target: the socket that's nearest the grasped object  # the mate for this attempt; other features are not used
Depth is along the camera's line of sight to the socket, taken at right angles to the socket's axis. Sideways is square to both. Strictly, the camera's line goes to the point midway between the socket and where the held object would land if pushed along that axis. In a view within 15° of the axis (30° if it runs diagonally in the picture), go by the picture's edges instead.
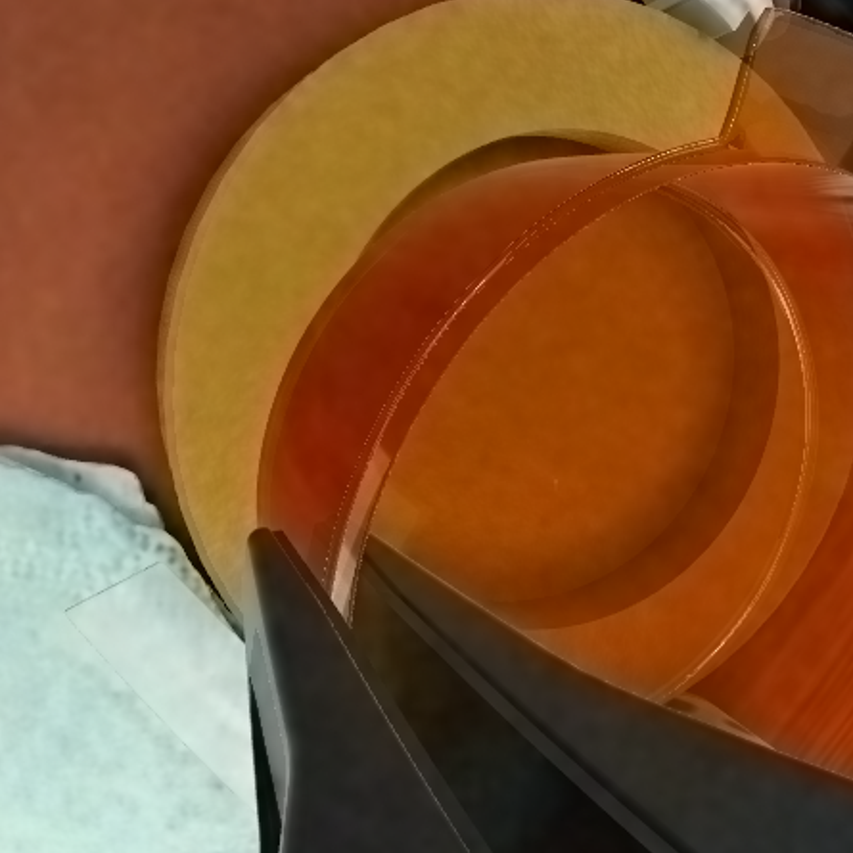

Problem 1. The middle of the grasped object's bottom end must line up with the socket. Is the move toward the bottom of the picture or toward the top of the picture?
up

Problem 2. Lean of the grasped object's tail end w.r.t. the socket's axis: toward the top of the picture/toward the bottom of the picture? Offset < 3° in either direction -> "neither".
neither

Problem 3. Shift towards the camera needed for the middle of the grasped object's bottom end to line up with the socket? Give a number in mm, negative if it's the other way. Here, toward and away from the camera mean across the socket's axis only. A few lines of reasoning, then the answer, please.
Leading end at (572, 479), socket at (574, 387)
Gap along the axis ≈ 38.6 mm
Pushed straight in, it lands at (469, 425)
Its miss has a component of 81.7 px nearer to the camera
Scale that way ≈ 5.39 px/mm
Offset = 81.7 / 5.39 = 15.2 mm
So: -15.2
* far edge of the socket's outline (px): (758, 467)
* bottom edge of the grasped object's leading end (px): (440, 751)
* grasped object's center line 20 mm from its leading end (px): (658, 529)
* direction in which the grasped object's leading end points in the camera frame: [-0.35, -0.08, 0.93]
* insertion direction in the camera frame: [-0.30, -0.01, 0.95]
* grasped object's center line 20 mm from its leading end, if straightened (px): (650, 519)
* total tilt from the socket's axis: 5°
